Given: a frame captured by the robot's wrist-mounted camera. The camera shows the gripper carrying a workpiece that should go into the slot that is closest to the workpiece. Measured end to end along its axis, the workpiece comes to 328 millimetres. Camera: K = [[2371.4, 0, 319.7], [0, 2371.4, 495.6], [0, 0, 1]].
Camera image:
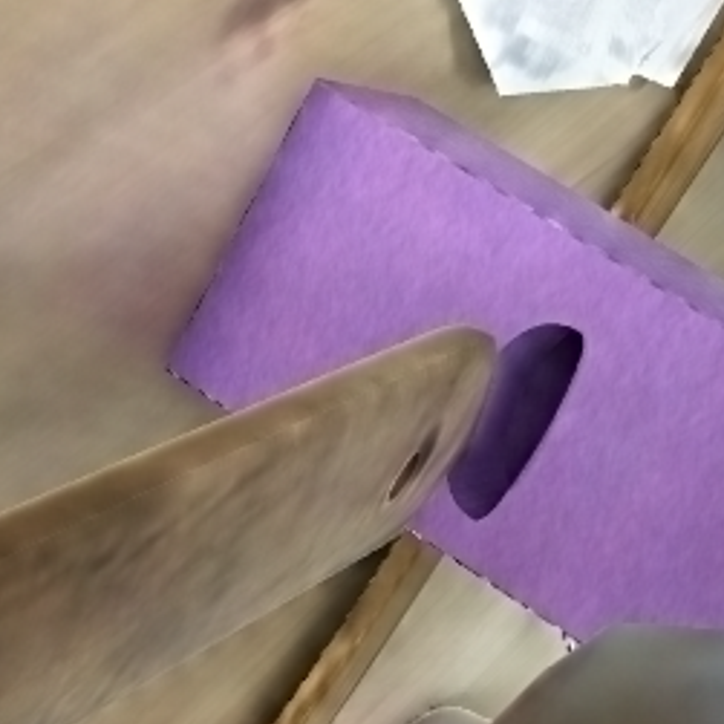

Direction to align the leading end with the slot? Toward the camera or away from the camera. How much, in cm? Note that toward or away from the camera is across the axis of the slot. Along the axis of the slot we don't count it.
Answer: away, 0.8 cm
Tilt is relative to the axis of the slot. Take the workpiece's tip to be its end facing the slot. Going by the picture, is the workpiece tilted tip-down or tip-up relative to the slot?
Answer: tip-up
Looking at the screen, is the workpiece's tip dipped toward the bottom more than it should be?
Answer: No
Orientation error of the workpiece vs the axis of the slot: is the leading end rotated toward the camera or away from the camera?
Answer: away
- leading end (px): [432, 417]
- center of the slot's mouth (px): [506, 415]
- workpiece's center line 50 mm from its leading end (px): [273, 493]
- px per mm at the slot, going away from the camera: 7.1
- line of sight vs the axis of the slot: 19 degrees
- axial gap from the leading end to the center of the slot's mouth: 4.8 cm
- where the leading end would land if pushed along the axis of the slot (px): [559, 398]
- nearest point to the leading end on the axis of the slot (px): [373, 436]
